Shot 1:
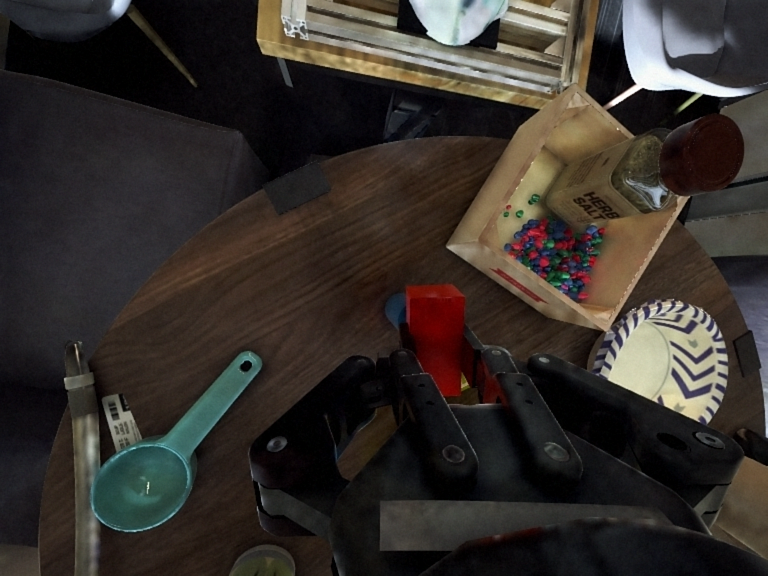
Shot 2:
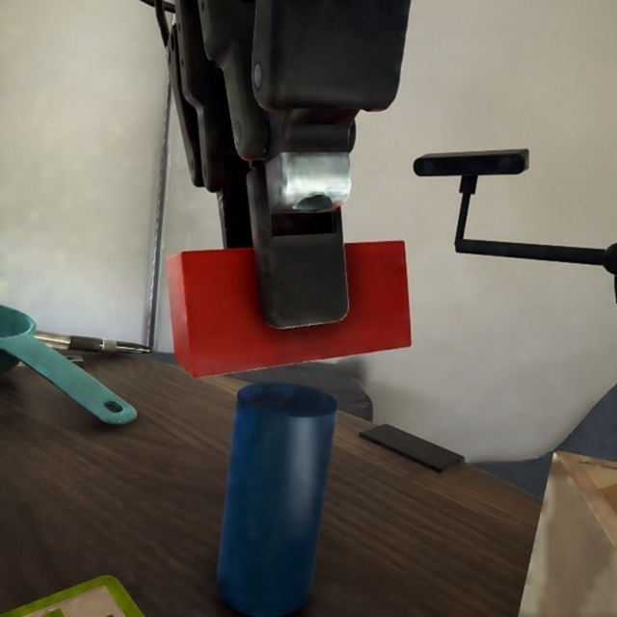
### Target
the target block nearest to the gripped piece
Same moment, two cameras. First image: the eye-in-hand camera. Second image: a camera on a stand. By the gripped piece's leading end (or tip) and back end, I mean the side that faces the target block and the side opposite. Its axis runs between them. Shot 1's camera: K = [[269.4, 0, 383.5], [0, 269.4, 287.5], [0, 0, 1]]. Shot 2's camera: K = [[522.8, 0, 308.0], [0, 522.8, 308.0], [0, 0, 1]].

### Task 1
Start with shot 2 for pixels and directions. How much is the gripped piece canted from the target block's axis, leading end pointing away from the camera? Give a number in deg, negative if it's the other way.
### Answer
-4.5
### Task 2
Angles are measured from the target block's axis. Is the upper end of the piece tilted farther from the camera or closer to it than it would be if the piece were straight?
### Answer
farther
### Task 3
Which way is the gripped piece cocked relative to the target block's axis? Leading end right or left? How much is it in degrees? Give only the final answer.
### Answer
11.3 degrees right
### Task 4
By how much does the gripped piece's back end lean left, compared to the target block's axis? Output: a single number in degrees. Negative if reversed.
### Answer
11.3
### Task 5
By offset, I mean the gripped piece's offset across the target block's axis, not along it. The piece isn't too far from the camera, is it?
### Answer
No, it isn't.
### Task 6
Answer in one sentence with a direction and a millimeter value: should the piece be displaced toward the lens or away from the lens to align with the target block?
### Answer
It should be displaced 3.8 mm away from the lens.
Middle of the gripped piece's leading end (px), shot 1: (428, 328)
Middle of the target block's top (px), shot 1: (417, 322)
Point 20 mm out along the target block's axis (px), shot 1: (426, 328)
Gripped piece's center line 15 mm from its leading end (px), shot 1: (432, 338)
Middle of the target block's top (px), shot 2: (288, 397)
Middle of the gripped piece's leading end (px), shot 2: (291, 354)
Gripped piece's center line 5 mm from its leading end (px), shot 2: (290, 336)
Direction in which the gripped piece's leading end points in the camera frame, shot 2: [0.07, 0.99, 0.08]
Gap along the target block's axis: 13.8 mm
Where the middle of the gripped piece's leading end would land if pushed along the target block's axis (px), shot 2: (286, 401)
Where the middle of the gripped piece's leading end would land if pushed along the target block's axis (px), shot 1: (422, 324)
